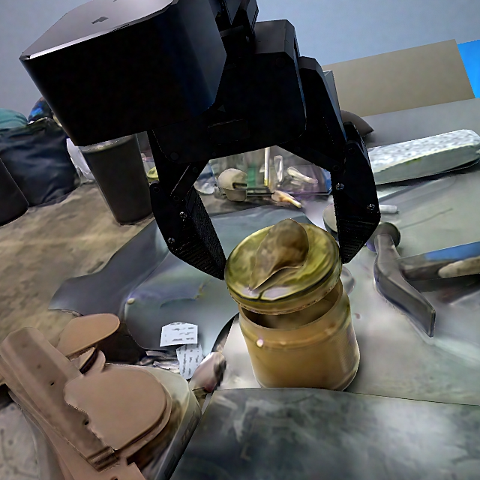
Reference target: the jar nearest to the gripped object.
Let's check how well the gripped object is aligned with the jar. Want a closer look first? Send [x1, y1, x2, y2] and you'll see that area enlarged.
[160, 160, 390, 390]
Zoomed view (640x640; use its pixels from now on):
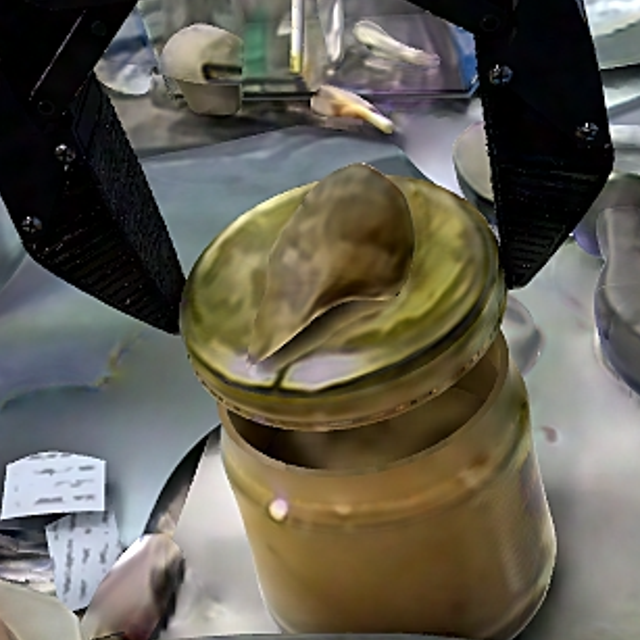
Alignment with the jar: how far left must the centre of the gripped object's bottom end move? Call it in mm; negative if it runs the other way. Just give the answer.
0
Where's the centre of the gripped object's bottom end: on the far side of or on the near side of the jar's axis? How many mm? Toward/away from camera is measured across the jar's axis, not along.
0 mm
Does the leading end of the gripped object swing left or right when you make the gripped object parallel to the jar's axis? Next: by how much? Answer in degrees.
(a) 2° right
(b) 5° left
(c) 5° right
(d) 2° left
d
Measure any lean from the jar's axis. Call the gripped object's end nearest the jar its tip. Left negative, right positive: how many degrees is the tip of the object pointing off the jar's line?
2°
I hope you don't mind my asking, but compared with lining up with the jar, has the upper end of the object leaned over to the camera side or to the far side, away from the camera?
Camera side
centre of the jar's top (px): (358, 369)
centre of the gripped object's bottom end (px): (342, 305)
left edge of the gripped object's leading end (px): (187, 347)
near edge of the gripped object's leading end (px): (374, 423)
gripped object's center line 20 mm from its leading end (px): (325, 247)
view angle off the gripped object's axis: 48°
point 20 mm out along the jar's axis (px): (343, 309)
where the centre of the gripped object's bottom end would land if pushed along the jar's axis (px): (359, 368)
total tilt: 7°
